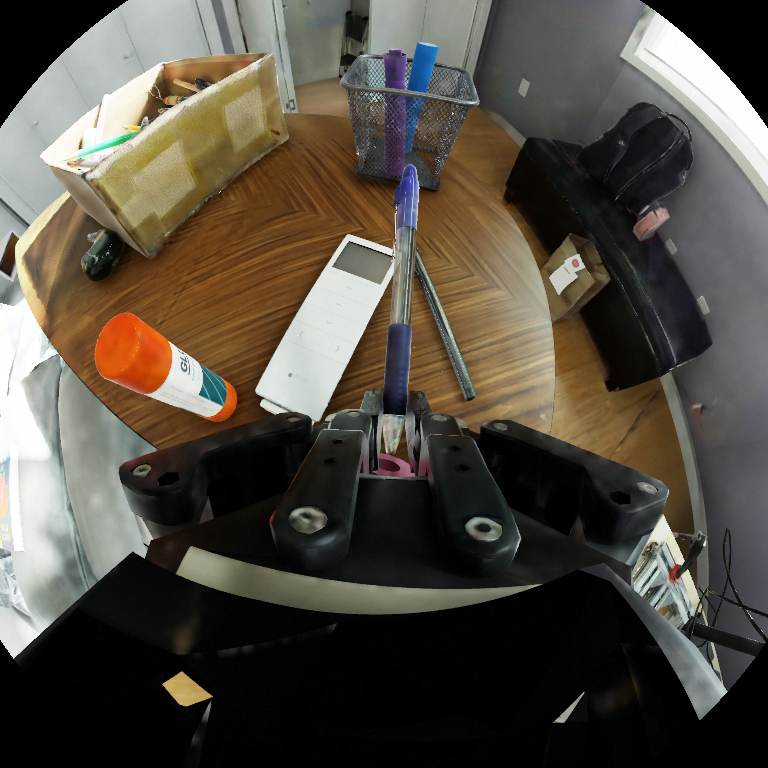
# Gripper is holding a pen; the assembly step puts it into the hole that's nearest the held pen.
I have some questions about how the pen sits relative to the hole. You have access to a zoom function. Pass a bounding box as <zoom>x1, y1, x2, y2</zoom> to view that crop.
<zoom>350, 380, 470, 500</zoom>
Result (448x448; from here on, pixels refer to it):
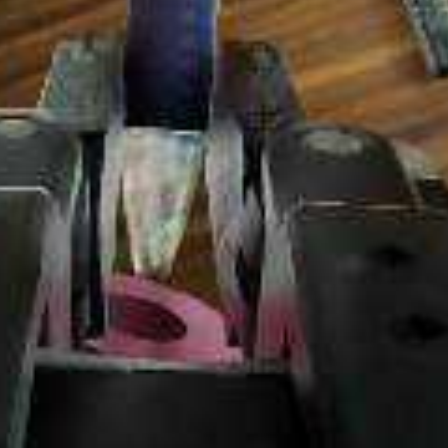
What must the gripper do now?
Swing the pen's back end 13 degrees right and 5 degrees closer to the camera, pivoting on its leading end. Move the pen 3 mm closer to the camera. Then push it straight in.
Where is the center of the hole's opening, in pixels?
[138, 317]
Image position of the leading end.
[151, 278]
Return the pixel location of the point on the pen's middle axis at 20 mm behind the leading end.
[164, 115]
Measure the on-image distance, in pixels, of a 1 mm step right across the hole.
8.4
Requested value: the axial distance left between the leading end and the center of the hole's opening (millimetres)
4
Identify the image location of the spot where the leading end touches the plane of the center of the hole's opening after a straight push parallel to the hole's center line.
[142, 307]
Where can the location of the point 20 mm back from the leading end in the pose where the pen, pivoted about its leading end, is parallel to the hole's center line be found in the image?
[200, 125]
